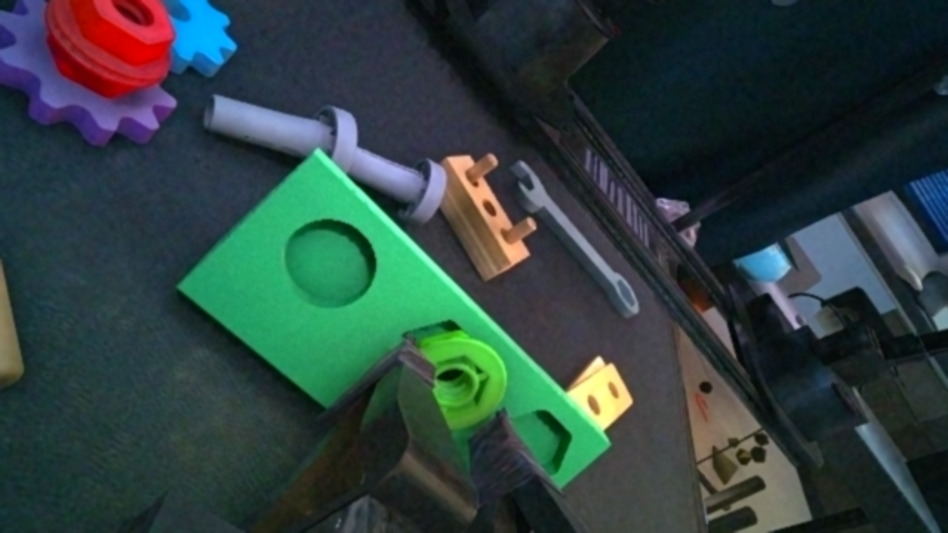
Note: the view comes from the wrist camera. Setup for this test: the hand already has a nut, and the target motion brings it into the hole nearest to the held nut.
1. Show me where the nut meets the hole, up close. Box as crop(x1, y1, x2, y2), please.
crop(300, 260, 520, 480)
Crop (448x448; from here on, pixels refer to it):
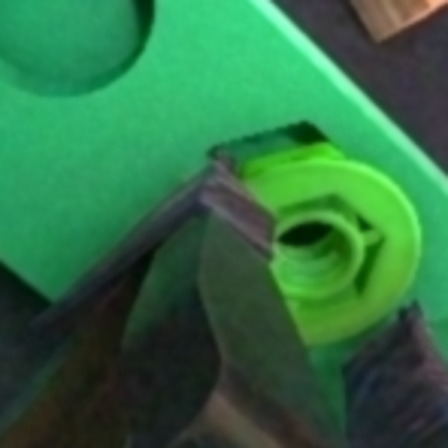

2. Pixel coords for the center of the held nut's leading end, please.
(300, 212)

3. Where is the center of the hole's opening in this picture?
(278, 210)

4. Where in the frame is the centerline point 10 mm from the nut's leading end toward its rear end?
(308, 248)

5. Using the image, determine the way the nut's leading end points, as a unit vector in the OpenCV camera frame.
[-0.17, -0.40, 0.90]

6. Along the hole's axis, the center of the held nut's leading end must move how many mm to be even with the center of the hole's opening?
2.1 mm

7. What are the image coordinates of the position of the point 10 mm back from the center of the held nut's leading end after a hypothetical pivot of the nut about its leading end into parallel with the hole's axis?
(307, 242)

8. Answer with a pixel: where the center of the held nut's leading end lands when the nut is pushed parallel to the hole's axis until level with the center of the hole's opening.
(298, 207)

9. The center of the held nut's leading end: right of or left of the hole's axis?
Right

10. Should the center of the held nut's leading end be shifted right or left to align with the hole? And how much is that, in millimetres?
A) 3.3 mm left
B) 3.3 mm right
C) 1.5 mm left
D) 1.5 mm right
A

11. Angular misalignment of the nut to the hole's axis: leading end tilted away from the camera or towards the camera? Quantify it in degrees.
7° towards

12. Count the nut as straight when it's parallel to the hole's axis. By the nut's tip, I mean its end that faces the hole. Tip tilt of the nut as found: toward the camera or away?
As found, the tip is tilted 7° toward the camera.
